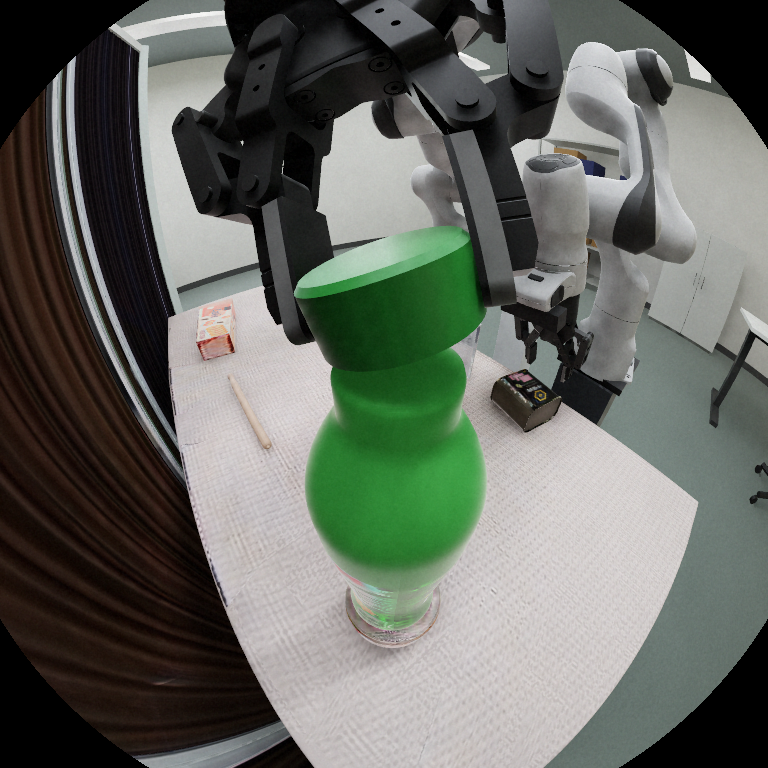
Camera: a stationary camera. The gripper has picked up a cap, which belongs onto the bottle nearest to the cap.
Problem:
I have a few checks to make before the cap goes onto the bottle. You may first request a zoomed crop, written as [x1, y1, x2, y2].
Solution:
[270, 210, 500, 440]
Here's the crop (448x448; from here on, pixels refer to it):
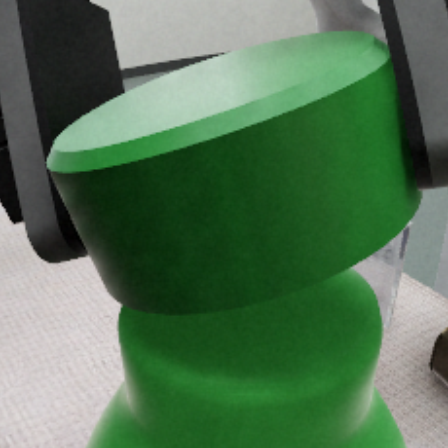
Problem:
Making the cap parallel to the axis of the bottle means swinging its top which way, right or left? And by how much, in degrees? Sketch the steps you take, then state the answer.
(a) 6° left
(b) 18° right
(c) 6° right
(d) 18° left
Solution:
Lower end at [256, 216]
10 mm back along its center line: [230, 140]
If it were straight, that would be at [258, 137]
The difference has a component of 27.4 px left
At about 8.83 px/mm, that's 27.4 / 8.83 = 3.1 mm
Its top leans asin(3.1 / 10) = 18° that way, so its lower end points right
Final answer: b
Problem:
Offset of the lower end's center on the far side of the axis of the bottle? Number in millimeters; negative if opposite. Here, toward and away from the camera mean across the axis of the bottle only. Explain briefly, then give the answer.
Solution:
Lower end at [256, 216], bottle at [251, 298]
Gap along the axis ≈ 10.1 mm
Pushed straight on, it lands at [255, 286]
Its miss has a component of 12.7 px away from the camera
Scale that way ≈ 4.32 px/mm
Offset = 12.7 / 4.32 = 2.9 mm
Final answer: 2.9
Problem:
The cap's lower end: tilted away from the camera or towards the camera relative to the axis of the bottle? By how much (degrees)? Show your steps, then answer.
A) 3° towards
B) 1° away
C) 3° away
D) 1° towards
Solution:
If it were straight, the cap would be seen about 64° from end-on
It's seen about 67° from end-on
Its top leans 67 - 64 = 3° away from the camera, so its lower end points towards the camera
Final answer: A
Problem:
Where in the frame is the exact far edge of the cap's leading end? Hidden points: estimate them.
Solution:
[258, 162]
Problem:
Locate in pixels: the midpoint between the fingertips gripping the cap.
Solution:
[249, 170]
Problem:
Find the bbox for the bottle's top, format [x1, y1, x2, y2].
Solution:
[119, 236, 382, 388]
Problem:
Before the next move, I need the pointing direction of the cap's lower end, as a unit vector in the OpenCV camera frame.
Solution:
[0.32, 0.78, 0.53]
